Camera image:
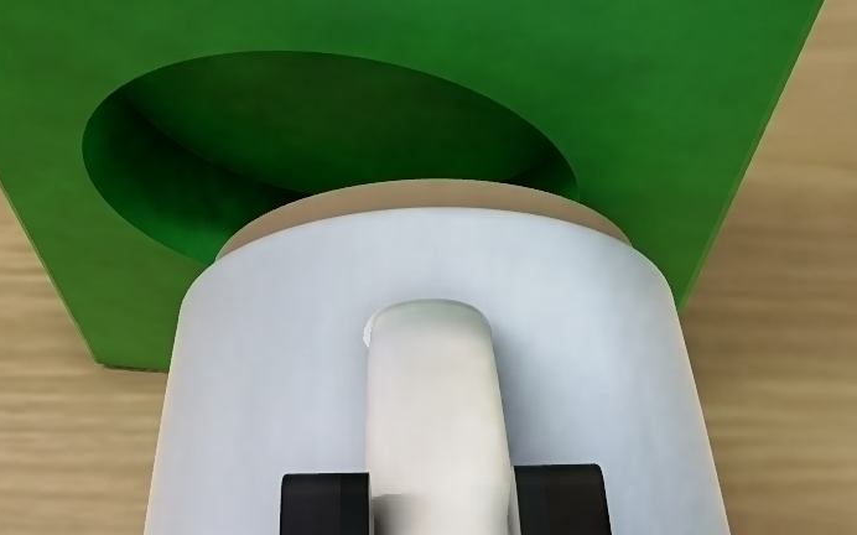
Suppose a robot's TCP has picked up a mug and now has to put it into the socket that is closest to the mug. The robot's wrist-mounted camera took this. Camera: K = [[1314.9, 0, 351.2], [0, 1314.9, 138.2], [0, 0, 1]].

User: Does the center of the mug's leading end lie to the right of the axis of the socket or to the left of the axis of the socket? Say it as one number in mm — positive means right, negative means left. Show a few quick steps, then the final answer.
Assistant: Leading end at (422, 279), socket at (328, 193)
Gap along the axis ≈ 11.6 mm
Pushed straight in, it lands at (428, 218)
Its miss has a component of 102.1 px right
Scale that way ≈ 5.9 px/mm
Offset = 102.1 / 5.9 = 17.3 mm
So: 17.3
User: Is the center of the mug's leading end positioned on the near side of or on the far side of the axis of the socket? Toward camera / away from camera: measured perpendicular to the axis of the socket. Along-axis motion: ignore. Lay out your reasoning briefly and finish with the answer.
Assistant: Leading end at (422, 279), socket at (328, 193)
Gap along the axis ≈ 11.6 mm
Pushed straight in, it lands at (428, 218)
Its miss has a component of 12.7 px to the far side
Scale that way ≈ 2.75 px/mm
Offset = 12.7 / 2.75 = 4.6 mm
So: Far side
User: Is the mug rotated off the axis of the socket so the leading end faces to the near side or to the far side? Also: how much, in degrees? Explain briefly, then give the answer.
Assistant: Leading end at (422, 279)
30 mm back along its center line: (430, 456)
If it were straight, that would be at (406, 455)
The difference has a component of 0.5 px to the near side
At about 2.0 px/mm, that's 0.5 / 2.0 = 0.2 mm
Its rear end leans asin(0.2 / 30) = 0° that way
So: 0°
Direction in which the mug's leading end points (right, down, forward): [-0.01, -0.86, 0.51]
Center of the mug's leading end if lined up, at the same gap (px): (320, 255)
